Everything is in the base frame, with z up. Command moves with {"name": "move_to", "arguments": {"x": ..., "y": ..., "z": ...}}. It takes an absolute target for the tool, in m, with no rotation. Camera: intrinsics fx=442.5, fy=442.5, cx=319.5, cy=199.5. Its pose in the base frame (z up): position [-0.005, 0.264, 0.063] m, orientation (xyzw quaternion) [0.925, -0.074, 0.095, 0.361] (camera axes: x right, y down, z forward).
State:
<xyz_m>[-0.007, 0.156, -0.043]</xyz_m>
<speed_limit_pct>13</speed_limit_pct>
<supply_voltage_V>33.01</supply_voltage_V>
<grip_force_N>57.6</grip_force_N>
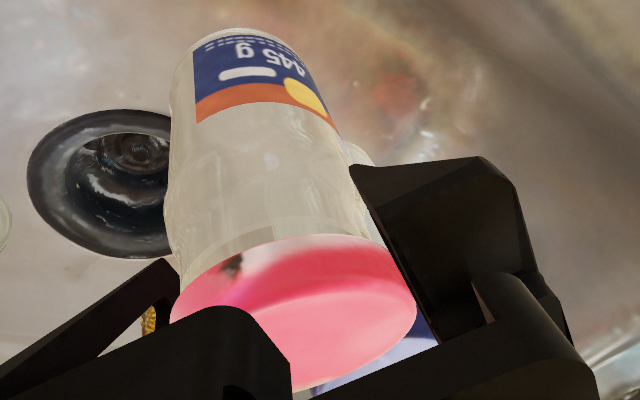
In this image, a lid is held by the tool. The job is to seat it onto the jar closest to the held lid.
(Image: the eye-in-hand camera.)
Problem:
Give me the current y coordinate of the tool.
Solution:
0.156
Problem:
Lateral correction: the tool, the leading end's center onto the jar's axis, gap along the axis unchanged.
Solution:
{"name": "move_to", "arguments": {"x": -0.007, "y": 0.156, "z": -0.043}}
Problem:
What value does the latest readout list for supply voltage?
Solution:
33.01 V
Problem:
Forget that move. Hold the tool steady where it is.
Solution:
{"name": "move_to", "arguments": {"x": -0.007, "y": 0.156, "z": -0.043}}
